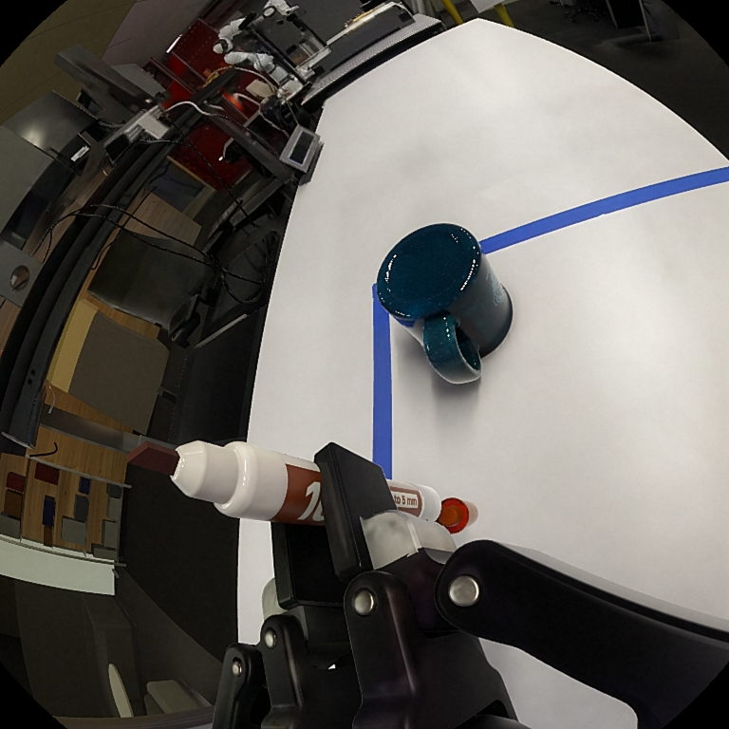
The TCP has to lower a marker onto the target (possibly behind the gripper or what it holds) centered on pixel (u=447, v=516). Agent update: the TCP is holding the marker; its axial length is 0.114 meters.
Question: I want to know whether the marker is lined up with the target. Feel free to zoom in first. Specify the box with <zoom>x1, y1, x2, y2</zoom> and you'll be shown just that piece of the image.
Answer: <zoom>370, 450, 470, 550</zoom>
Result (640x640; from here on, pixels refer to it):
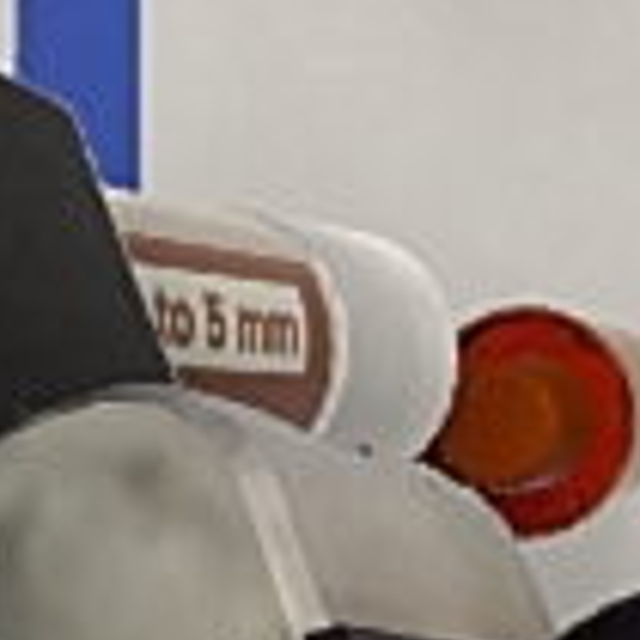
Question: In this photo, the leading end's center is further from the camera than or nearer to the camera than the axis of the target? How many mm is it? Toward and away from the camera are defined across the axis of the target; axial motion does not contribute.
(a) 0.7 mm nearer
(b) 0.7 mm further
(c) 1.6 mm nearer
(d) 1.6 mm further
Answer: d
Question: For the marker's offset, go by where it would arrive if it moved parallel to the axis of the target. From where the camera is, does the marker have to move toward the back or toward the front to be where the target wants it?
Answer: front
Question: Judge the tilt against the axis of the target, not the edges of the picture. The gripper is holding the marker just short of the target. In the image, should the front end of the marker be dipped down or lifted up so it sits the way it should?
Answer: up
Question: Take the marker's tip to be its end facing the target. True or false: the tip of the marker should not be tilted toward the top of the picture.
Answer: False
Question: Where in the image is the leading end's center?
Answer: (335, 362)
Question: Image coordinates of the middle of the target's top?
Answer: (493, 426)
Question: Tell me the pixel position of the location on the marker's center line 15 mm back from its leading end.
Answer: (223, 353)
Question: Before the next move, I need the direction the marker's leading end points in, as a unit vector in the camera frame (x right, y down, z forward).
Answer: [0.60, 0.39, 0.70]
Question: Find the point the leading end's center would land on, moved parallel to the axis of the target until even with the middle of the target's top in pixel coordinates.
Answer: (471, 358)
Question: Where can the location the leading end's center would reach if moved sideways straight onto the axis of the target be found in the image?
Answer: (359, 441)
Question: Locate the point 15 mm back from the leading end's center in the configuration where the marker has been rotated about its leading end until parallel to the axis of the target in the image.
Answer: (224, 363)
